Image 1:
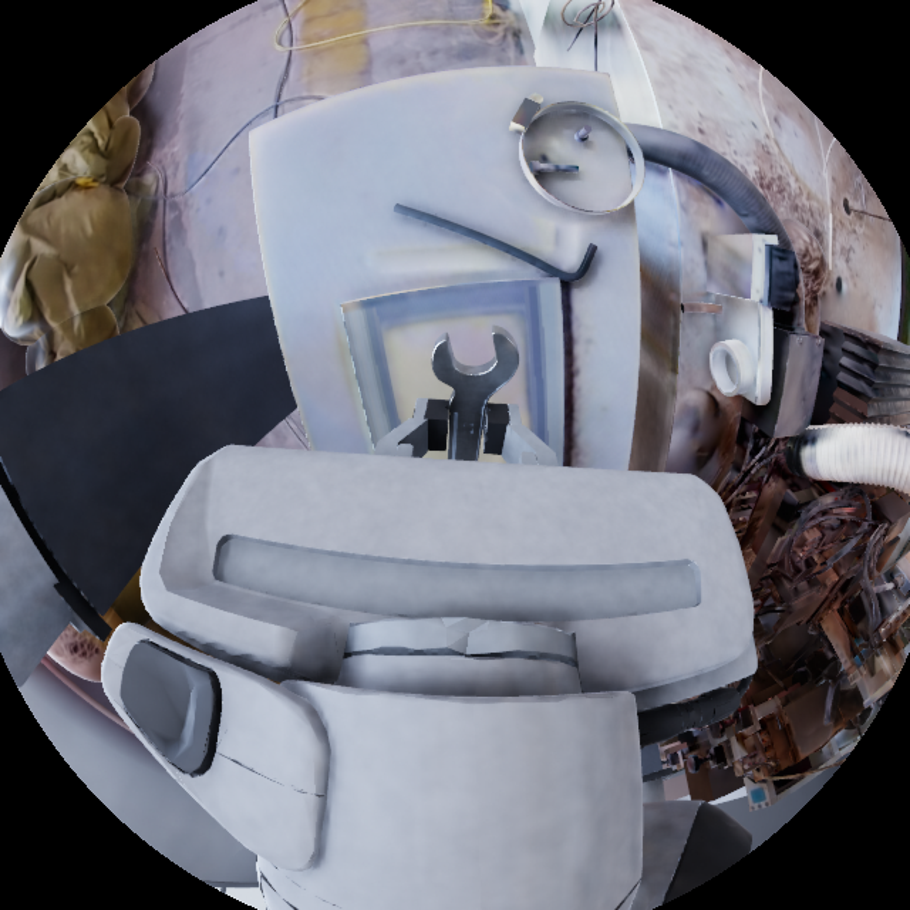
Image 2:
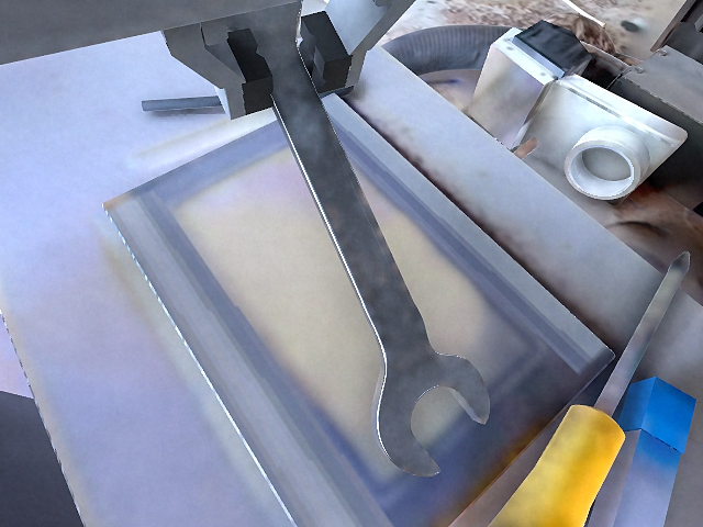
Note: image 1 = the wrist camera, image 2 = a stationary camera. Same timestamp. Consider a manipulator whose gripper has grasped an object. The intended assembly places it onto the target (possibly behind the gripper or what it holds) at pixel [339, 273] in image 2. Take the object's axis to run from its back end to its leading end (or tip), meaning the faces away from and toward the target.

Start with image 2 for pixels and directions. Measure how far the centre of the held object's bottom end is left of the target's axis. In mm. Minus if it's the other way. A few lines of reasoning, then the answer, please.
Leading end at (334, 203), target at (339, 273)
Gap along the axis ≈ 51.2 mm
Pushed straight on, it lands at (335, 272)
Its miss has a component of 4.5 px left
Scale that way ≈ 2.23 px/mm
Offset = 4.5 / 2.23 = 2.0 mm
Final answer: 2.0

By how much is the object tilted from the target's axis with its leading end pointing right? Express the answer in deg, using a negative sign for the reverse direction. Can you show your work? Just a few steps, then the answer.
Leading end at (334, 203)
10 mm back along its center line: (340, 193)
If it were straight, that would be at (334, 184)
The difference has a component of 5.7 px right
At about 3.2 px/mm, that's 5.7 / 3.2 = 1.8 mm
Its back end leans asin(1.8 / 10) = 10° that way, so its leading end points left
Final answer: -10

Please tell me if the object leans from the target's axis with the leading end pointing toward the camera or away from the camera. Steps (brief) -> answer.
Leading end at (334, 203)
10 mm back along its center line: (340, 193)
If it were straight, that would be at (334, 184)
The difference has a component of 7.8 px toward the camera
At about 2.54 px/mm, that's 7.8 / 2.54 = 3.1 mm
Its back end leans asin(3.1 / 10) = 18° that way, so its leading end points away from the camera
Final answer: Away
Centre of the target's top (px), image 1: (465, 430)
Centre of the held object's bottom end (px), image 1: (459, 466)
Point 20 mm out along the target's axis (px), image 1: (464, 443)
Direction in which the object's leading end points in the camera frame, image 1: [0.05, -0.77, 0.64]
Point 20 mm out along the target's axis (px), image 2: (340, 251)
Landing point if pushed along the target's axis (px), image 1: (463, 428)
